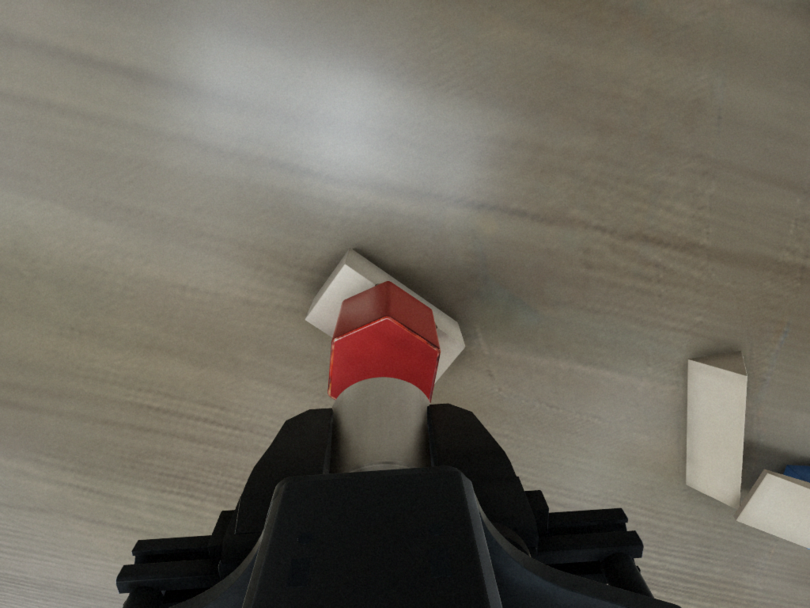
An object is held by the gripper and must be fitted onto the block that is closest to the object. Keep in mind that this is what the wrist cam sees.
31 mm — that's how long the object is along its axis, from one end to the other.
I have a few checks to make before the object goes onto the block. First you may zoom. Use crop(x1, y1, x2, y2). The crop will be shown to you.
crop(220, 240, 520, 540)
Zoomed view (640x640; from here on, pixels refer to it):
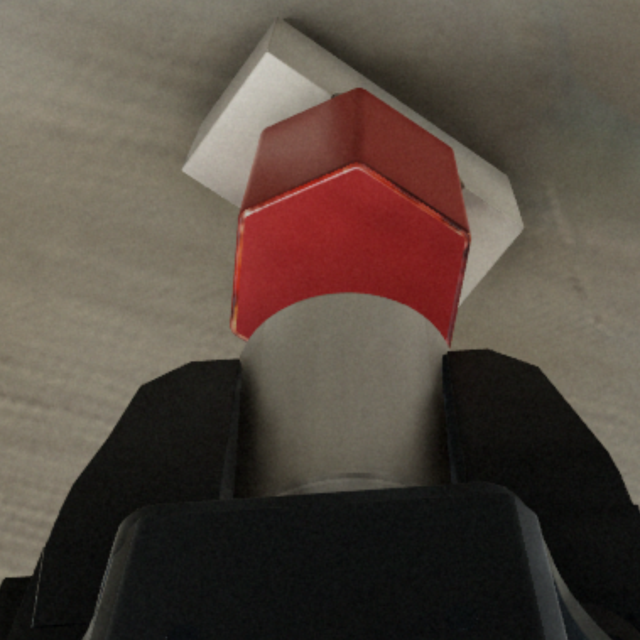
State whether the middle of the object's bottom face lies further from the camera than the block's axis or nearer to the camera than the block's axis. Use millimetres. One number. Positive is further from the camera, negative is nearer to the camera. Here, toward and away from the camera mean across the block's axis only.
-2.9
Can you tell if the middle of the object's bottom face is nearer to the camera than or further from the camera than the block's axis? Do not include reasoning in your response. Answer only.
nearer
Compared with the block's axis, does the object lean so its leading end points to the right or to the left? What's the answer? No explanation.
left
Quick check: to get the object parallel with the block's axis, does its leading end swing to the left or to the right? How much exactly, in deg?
2° right
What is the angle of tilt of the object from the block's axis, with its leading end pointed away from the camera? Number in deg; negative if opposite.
-12
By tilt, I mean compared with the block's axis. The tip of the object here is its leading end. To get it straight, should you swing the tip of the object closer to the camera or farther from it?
farther
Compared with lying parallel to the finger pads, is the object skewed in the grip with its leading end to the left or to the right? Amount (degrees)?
0°
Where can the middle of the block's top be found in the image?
x=349, y=285
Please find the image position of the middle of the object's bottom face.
x=346, y=374
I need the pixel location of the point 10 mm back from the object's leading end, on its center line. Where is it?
x=347, y=429
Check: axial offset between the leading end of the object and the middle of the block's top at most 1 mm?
no
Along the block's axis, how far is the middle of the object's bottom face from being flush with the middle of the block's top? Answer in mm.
31.9 mm
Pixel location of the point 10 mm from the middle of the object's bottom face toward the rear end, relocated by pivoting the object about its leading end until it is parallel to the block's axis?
x=344, y=416
